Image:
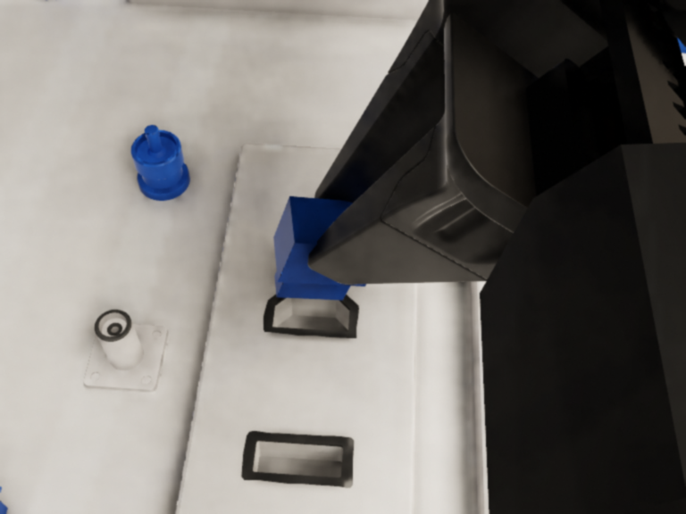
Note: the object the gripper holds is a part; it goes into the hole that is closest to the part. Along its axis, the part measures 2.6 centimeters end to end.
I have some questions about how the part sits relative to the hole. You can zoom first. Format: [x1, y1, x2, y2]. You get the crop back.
[230, 220, 390, 380]
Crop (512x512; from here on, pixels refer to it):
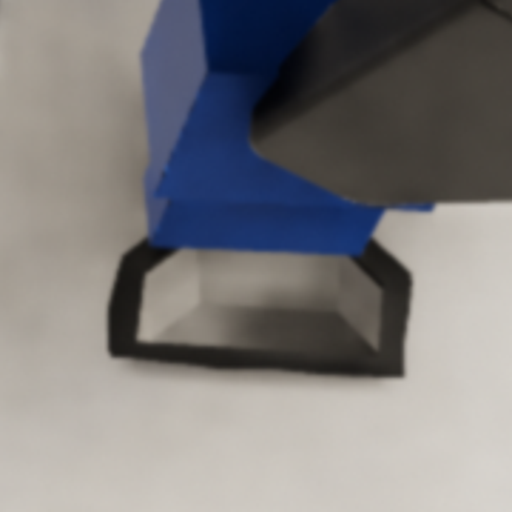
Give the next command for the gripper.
Swing the part's top 16° left, pivoting on its leading end. Shift the part 4 mm toward the camera. Then guide it straight in.
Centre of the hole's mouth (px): (262, 292)
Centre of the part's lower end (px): (251, 204)
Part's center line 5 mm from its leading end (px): (268, 169)
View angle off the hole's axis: 30°
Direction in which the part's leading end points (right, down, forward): [-0.29, 0.55, 0.79]
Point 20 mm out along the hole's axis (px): (258, 148)
